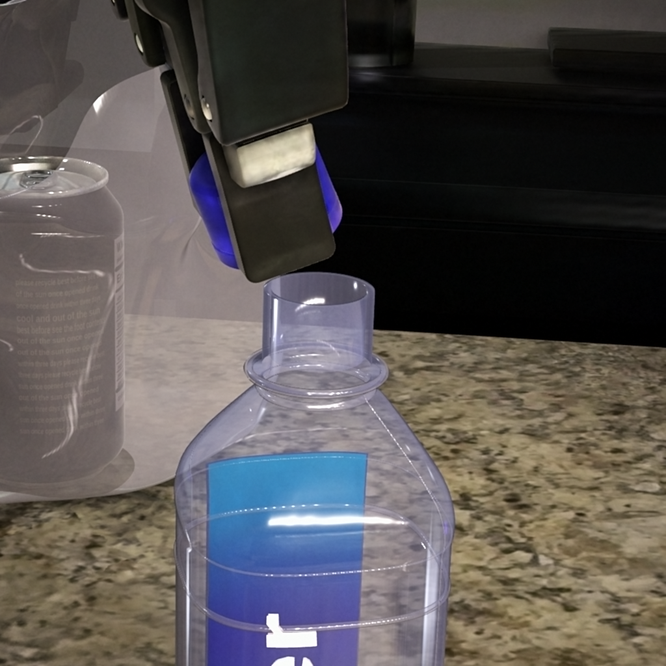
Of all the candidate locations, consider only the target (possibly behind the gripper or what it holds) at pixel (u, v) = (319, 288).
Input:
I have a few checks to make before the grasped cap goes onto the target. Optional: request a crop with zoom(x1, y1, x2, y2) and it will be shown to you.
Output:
zoom(120, 80, 460, 420)
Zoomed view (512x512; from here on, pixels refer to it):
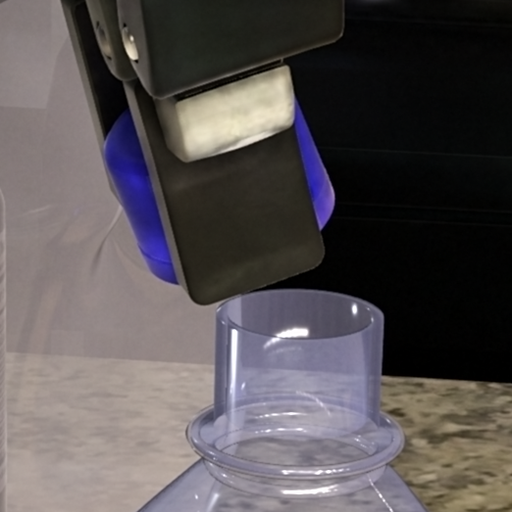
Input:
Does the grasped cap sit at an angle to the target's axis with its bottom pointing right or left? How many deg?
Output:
Right, 20.6 deg
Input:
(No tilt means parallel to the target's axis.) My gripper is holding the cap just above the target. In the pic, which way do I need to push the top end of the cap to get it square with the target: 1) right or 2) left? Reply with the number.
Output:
1
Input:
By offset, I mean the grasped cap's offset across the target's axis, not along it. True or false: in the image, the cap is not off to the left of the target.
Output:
False
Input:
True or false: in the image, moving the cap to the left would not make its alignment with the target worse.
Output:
False
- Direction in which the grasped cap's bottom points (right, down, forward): [0.32, 0.78, 0.54]
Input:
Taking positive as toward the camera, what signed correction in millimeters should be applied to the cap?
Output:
+13.6 mm
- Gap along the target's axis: 9.1 mm
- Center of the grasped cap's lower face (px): (240, 227)
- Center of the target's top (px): (299, 314)
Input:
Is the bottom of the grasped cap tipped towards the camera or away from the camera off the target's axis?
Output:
Away
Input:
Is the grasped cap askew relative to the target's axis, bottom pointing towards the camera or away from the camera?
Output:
Away
